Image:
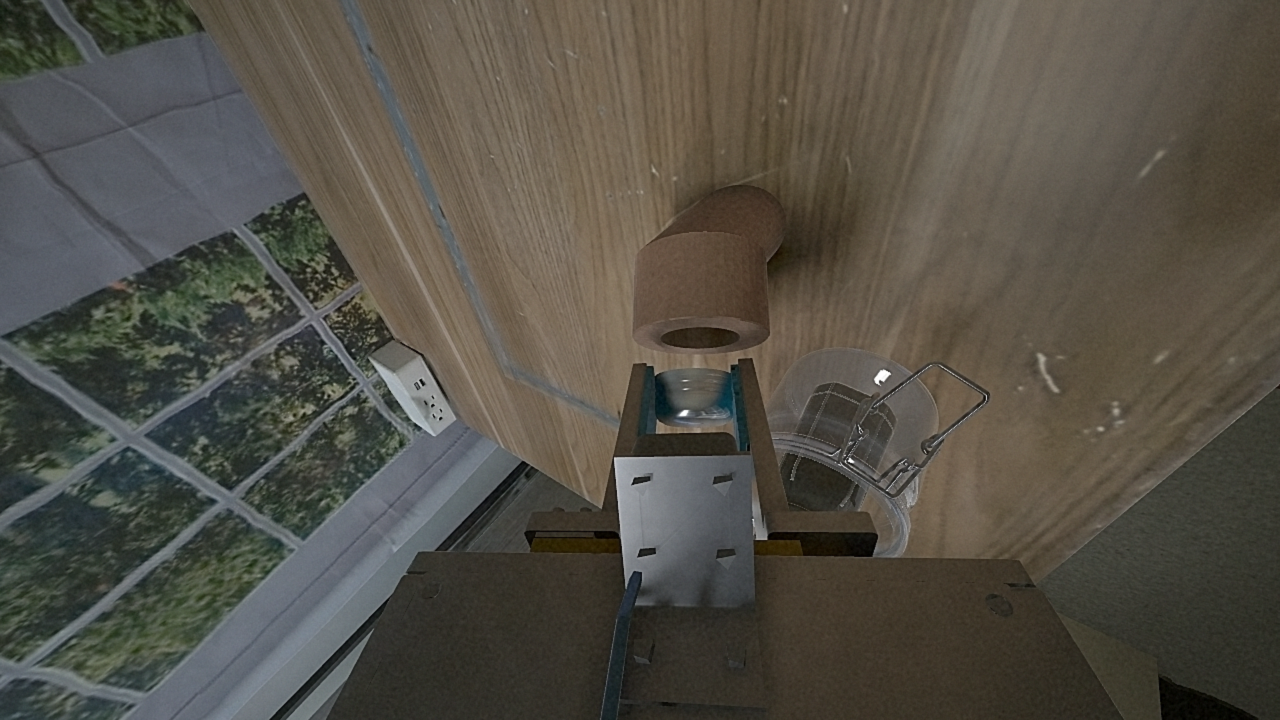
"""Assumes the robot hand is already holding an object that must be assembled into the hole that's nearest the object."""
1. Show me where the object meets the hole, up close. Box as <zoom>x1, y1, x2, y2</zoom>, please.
<zoom>630, 300, 780, 450</zoom>
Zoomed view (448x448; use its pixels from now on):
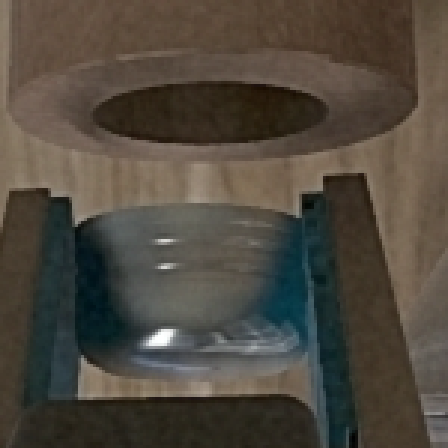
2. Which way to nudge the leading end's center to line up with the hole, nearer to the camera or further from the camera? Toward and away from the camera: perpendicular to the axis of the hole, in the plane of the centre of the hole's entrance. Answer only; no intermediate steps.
Further
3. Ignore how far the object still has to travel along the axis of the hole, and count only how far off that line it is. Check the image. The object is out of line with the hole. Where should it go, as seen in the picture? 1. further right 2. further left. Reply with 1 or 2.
1
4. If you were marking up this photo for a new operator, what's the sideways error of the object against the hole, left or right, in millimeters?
Left, 3 mm
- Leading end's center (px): [189, 231]
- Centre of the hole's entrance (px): [208, 115]
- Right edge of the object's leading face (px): [307, 229]
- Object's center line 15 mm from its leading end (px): [191, 334]
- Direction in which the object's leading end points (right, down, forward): [0.01, -0.97, 0.26]
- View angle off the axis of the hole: 74 deg
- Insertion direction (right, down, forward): [0.02, -0.97, 0.22]
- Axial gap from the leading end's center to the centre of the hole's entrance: 18 mm
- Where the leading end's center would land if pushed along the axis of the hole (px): [188, 109]
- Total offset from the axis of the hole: 5 mm
